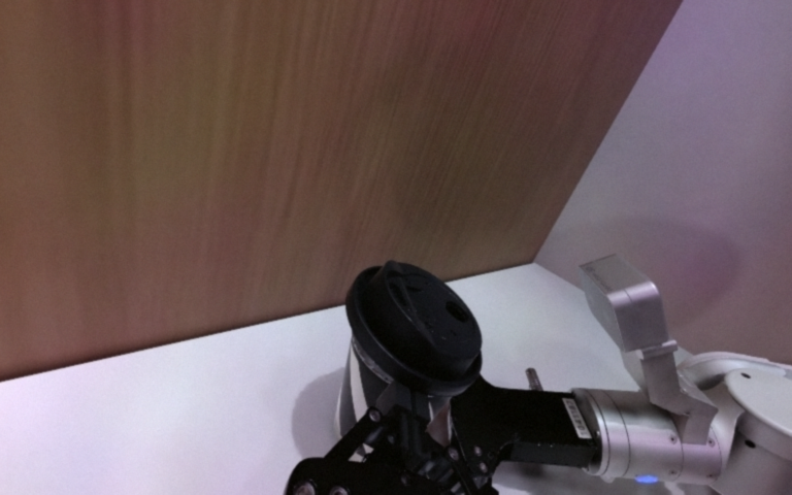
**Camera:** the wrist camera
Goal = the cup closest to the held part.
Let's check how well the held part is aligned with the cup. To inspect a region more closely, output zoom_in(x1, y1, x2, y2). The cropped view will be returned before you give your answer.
zoom_in(240, 185, 550, 495)
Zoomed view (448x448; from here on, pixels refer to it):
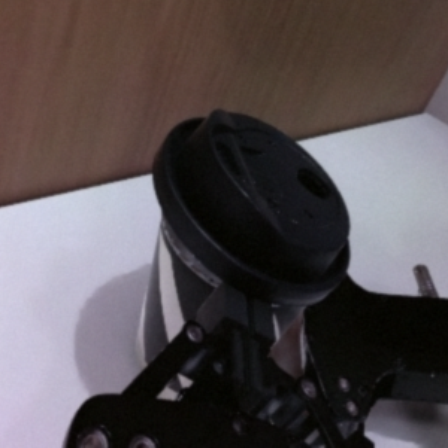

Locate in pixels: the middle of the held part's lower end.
x=249, y=204

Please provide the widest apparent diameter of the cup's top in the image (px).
187 px

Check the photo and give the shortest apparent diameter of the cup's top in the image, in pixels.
113 px

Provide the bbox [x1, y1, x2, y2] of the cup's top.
[161, 169, 333, 304]

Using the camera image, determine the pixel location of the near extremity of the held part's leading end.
x=214, y=275

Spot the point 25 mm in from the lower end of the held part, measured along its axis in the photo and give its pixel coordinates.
x=283, y=163

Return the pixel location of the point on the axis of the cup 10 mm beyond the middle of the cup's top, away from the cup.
x=256, y=210

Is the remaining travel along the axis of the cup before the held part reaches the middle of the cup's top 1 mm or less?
No

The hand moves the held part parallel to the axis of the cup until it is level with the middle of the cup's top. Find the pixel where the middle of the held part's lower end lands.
x=228, y=250

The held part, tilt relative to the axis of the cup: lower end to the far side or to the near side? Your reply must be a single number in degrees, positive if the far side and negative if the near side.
1

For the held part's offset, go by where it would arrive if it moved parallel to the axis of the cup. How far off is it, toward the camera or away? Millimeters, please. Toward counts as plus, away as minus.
+23.2 mm

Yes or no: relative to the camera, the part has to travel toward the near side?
No

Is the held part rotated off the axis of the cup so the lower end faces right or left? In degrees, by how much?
Left, 12 degrees
